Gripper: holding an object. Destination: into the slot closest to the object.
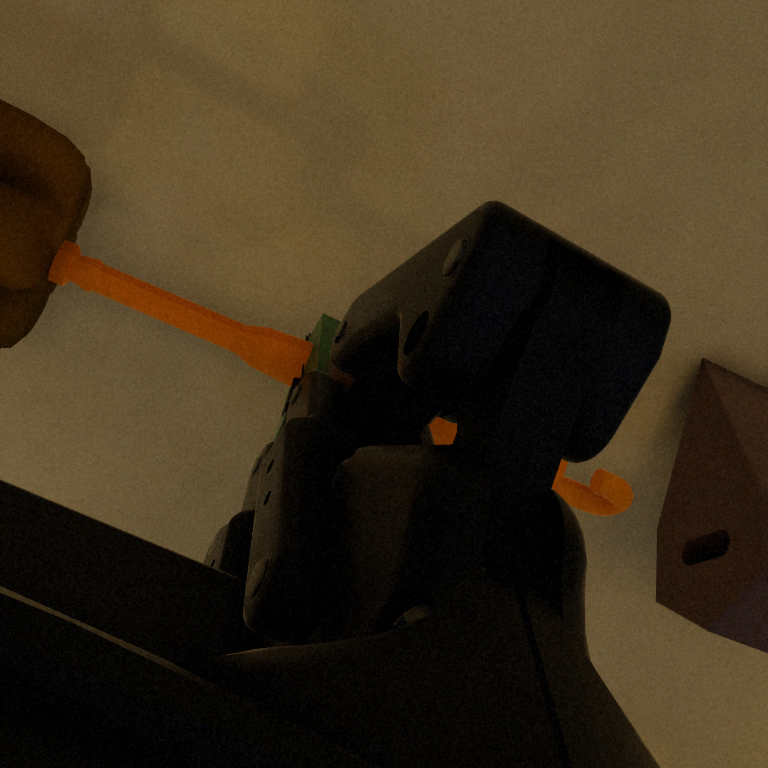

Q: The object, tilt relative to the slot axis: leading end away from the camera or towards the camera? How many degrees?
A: 1.1 degrees away

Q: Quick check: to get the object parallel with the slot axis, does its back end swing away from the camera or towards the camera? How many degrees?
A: 1.1 degrees away

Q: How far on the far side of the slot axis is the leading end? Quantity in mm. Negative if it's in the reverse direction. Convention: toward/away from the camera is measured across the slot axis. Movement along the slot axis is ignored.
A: 1.5

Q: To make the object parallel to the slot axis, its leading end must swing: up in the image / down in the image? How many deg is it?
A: 1.2 degrees up

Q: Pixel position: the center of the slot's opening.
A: (704, 548)

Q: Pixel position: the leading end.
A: (625, 505)

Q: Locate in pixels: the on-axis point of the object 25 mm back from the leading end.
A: (548, 472)

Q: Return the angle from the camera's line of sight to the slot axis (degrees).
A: 50.6

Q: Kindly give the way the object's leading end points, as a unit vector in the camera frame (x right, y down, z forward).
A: [0.88, 0.39, 0.27]

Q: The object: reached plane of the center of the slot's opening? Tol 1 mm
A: No

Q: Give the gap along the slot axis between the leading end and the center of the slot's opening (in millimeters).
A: 27.1

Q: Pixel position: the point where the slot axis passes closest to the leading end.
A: (624, 515)

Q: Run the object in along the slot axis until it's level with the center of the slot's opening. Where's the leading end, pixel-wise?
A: (704, 537)

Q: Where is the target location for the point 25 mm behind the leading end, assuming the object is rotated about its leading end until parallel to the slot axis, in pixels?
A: (546, 473)
